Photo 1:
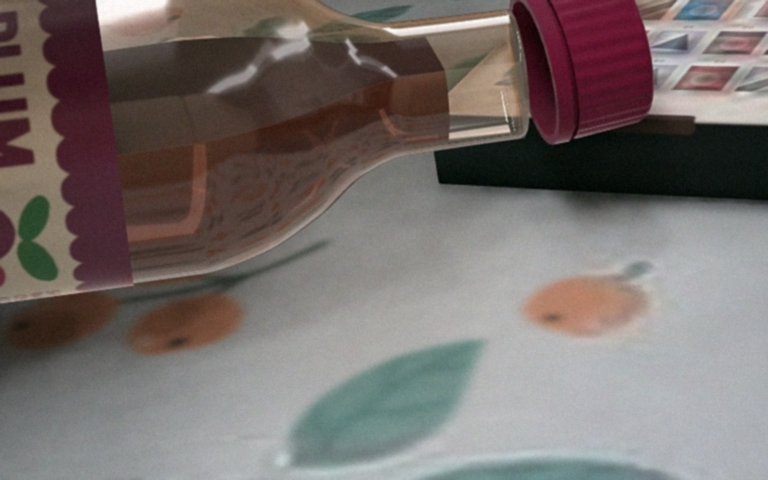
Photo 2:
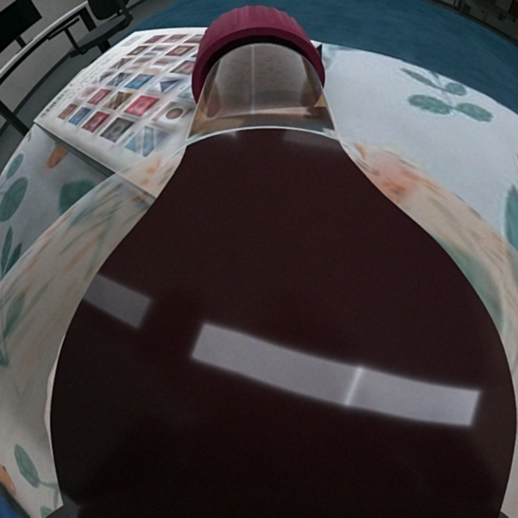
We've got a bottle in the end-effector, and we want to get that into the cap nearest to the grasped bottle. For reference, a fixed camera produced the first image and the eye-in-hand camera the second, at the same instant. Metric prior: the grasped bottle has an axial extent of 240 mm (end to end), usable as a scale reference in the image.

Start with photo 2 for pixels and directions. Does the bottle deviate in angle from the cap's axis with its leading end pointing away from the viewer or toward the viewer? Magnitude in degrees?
away, 6°

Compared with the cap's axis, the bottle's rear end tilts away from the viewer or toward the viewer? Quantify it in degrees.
toward, 6°

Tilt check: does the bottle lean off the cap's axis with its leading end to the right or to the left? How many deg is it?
right, 4°

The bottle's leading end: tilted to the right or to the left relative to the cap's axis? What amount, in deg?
right, 4°

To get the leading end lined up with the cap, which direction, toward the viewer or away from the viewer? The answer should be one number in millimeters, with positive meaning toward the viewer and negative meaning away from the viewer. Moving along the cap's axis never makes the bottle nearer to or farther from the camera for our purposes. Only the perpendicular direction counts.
0

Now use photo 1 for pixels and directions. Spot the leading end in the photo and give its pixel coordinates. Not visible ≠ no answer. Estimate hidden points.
(515, 73)

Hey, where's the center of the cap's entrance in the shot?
(534, 68)

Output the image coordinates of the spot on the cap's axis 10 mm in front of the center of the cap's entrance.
(485, 80)

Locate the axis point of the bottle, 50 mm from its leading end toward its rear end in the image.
(260, 106)

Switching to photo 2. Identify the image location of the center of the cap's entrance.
(259, 85)

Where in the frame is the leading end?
(262, 94)

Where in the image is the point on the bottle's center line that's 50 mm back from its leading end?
(271, 351)

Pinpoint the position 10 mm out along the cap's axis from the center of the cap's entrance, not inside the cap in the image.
(263, 111)

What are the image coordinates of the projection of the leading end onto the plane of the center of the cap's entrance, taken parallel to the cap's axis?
(260, 85)

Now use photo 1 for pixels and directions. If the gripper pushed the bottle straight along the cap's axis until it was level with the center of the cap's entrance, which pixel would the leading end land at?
(534, 68)
